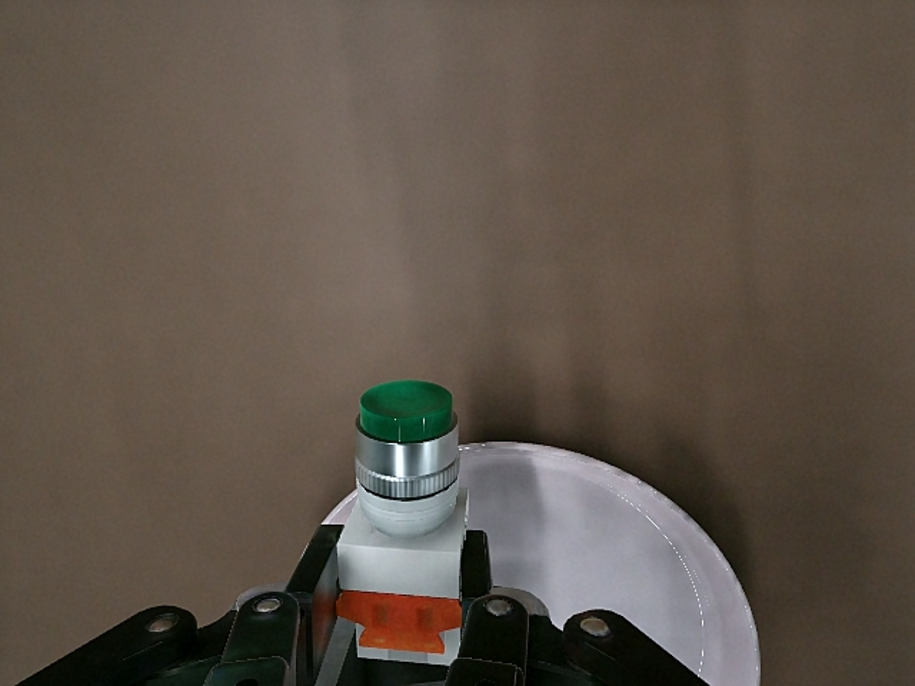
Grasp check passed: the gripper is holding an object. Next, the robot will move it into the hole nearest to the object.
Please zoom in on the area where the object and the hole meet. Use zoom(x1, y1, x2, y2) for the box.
zoom(280, 266, 700, 686)
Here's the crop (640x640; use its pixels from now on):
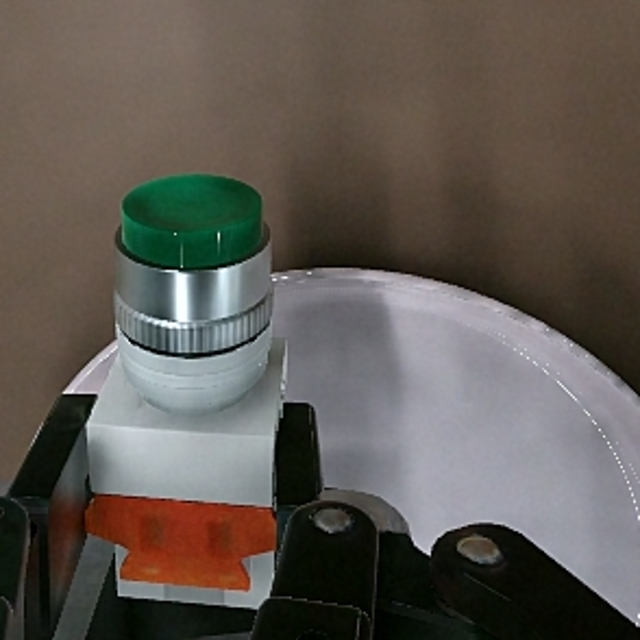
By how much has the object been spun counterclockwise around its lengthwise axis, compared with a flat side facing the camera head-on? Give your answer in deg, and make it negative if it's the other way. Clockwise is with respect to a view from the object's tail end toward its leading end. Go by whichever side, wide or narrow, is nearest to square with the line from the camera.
-11
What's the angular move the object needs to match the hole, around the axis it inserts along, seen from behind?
3 degrees counterclockwise
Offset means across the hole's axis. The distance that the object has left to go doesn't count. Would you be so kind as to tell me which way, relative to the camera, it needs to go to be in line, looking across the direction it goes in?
Away from the camera
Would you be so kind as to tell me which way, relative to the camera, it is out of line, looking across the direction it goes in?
Toward the camera
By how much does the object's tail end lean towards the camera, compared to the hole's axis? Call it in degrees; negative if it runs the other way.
11
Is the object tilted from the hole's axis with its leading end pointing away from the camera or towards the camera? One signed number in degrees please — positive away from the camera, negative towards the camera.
11
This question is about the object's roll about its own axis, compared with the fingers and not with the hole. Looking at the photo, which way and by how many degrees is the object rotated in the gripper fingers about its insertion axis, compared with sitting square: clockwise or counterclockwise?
clockwise, 6°
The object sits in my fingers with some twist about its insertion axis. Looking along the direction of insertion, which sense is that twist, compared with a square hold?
Clockwise
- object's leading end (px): (199, 581)
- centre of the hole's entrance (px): (179, 586)
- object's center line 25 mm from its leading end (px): (197, 479)
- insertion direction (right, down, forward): [0.16, 0.97, 0.17]
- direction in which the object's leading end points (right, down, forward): [-0.01, 0.94, 0.33]
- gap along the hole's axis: 11.0 mm
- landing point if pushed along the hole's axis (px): (208, 629)
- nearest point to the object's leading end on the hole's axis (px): (170, 541)
